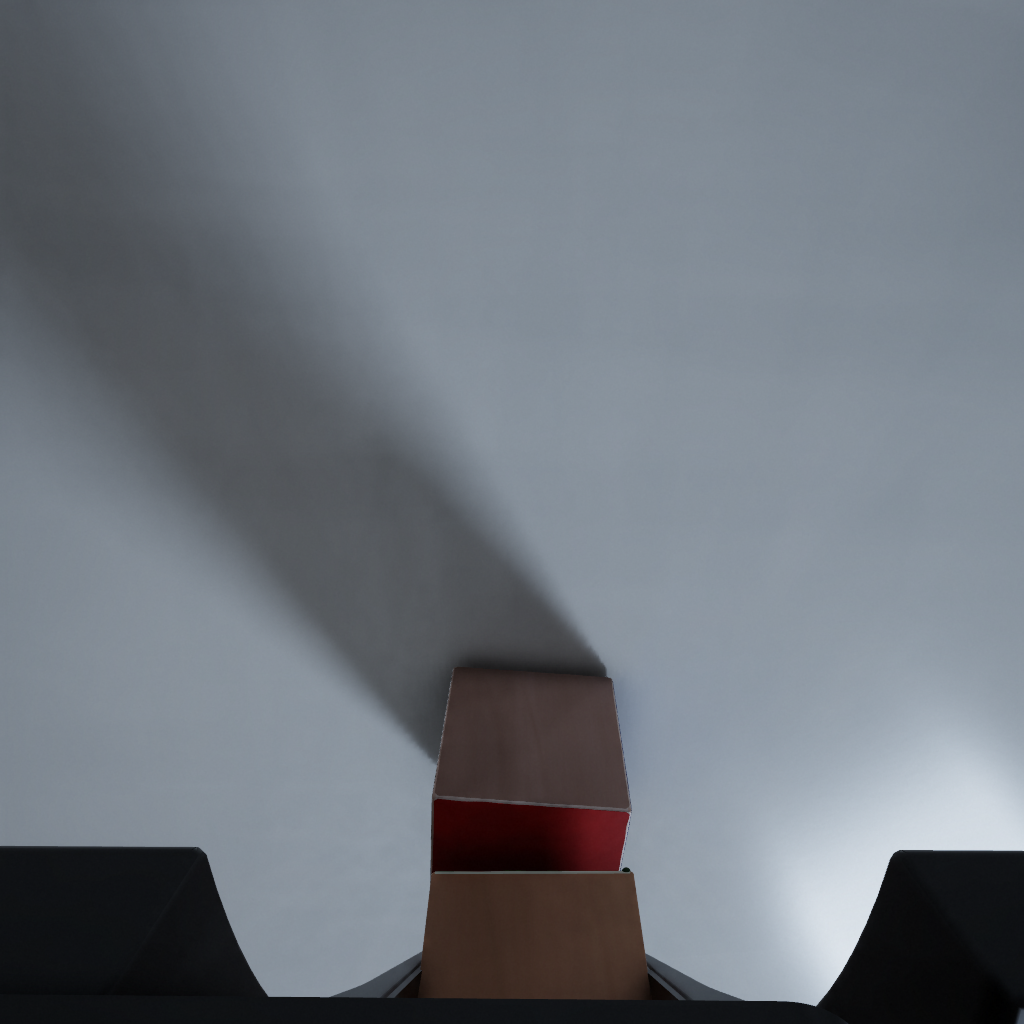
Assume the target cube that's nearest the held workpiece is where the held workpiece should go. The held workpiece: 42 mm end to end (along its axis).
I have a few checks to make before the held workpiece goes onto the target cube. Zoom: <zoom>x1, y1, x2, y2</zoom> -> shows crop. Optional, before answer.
<zoom>390, 660, 740, 1010</zoom>
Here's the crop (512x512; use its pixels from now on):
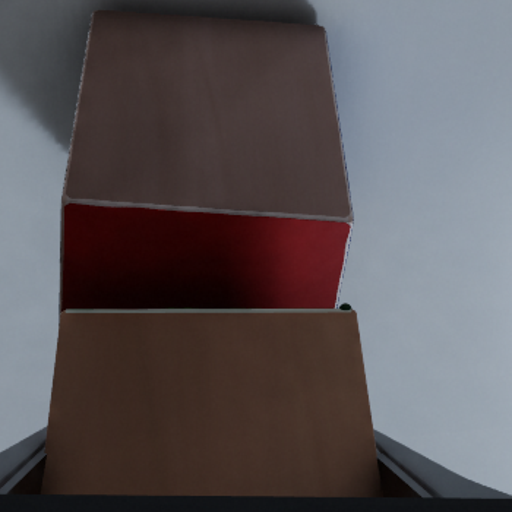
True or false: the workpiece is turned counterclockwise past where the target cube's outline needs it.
True
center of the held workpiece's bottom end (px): (209, 386)
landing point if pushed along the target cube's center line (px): (209, 336)
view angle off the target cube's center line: 53°
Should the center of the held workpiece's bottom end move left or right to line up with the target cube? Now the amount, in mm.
1.8 mm left
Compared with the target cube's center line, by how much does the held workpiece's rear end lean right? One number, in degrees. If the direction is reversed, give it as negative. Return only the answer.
1
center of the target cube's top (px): (197, 309)
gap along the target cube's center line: 7.6 mm
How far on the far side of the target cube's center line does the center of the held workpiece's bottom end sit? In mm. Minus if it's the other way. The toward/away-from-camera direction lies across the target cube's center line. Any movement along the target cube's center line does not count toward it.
5.8
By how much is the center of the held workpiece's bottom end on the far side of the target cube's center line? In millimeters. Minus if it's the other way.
5.8
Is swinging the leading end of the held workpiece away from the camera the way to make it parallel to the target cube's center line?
yes
